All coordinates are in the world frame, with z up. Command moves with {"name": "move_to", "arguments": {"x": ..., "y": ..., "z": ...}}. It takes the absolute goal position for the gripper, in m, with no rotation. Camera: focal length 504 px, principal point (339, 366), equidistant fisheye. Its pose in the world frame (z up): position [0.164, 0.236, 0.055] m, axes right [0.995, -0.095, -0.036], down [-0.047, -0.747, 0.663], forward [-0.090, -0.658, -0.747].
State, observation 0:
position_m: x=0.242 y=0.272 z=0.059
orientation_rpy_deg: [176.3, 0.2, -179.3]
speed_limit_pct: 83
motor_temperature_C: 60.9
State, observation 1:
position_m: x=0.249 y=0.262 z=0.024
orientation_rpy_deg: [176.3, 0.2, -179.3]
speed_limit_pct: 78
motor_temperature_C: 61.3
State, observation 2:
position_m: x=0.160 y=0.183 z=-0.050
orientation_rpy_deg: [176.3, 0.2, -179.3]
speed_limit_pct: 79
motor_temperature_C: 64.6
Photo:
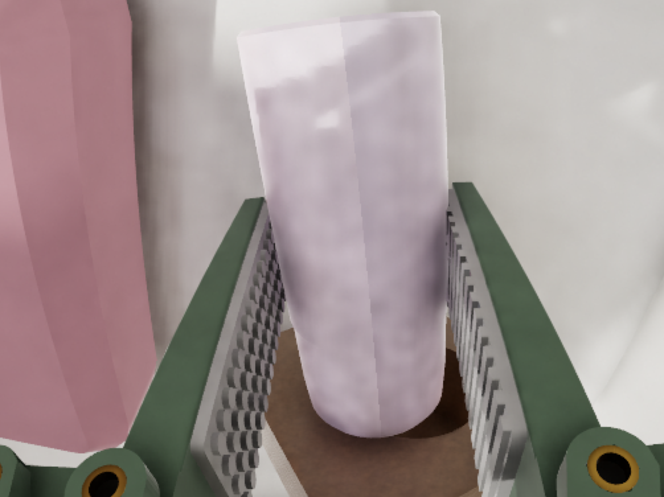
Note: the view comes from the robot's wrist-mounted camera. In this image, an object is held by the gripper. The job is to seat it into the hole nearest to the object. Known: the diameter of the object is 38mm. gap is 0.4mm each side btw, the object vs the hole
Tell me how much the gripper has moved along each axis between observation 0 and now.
x=-0.082 y=-0.089 z=-0.109
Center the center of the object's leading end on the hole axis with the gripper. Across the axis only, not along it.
{"name": "move_to", "arguments": {"x": 0.171, "y": 0.183, "z": -0.054}}
